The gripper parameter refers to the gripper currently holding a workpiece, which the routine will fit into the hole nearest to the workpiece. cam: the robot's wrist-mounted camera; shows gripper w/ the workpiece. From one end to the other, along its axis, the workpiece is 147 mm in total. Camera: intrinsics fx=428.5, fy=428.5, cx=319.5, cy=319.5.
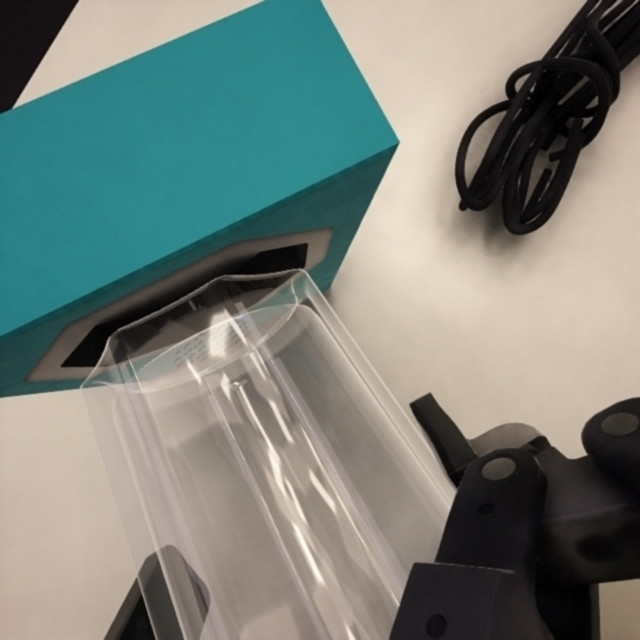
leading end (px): (208, 336)
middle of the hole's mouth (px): (199, 310)
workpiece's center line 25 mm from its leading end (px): (246, 412)
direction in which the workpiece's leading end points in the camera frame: [-0.49, -0.84, 0.25]
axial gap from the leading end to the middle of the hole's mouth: 8 mm
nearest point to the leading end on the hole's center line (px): (212, 333)

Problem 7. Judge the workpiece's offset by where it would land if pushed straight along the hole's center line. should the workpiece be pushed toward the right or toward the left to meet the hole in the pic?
toward the right

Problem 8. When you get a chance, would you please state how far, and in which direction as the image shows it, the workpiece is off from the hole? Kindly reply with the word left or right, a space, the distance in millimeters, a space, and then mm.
left 1 mm

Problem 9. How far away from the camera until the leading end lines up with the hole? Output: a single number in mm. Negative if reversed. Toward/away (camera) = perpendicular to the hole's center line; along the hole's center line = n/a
-1

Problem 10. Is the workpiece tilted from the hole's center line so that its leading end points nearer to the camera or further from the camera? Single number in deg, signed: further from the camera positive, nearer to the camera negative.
11
